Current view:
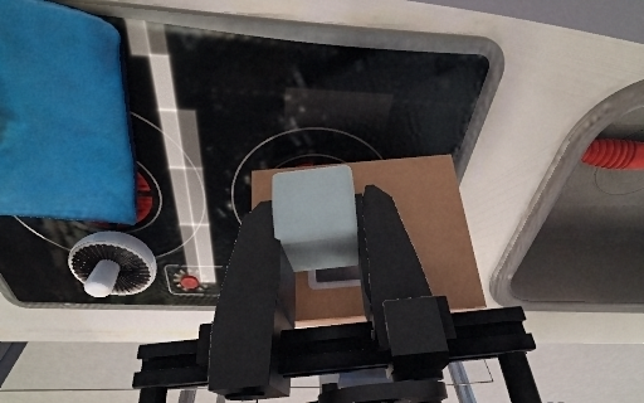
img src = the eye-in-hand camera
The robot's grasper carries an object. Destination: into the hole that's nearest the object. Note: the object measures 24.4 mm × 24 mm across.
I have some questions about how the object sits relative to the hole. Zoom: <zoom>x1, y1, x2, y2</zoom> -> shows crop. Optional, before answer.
<zoom>250, 180, 430, 360</zoom>
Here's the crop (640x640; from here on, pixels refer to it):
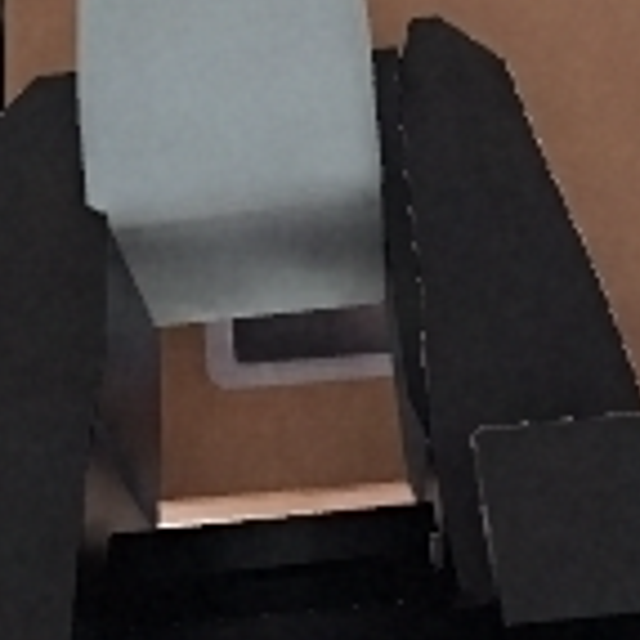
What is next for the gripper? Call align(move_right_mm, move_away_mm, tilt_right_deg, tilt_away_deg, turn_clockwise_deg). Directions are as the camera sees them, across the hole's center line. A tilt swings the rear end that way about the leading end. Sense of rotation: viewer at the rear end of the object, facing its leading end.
align(9.2, 4.2, 4, -8, 0)
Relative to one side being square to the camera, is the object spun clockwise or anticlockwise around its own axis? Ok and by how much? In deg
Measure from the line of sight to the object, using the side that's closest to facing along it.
Clockwise, 8 degrees
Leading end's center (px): (253, 202)
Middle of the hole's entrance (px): (342, 236)
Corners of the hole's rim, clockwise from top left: (214, 134), (447, 115), (479, 345), (229, 365)
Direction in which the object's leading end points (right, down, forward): [0.10, 0.51, 0.86]
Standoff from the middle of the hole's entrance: 0.0272 m
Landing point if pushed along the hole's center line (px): (263, 273)
